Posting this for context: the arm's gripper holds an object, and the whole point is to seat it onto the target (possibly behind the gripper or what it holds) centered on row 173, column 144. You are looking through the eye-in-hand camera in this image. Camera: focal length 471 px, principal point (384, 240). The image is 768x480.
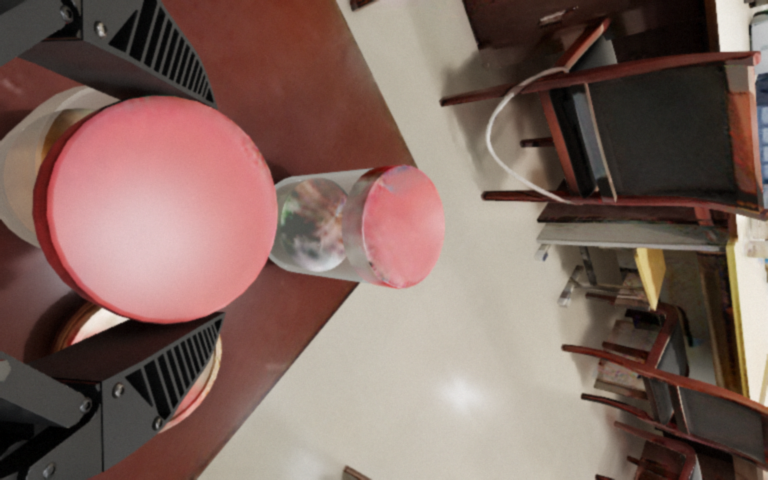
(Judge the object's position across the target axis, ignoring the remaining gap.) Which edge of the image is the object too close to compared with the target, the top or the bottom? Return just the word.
bottom
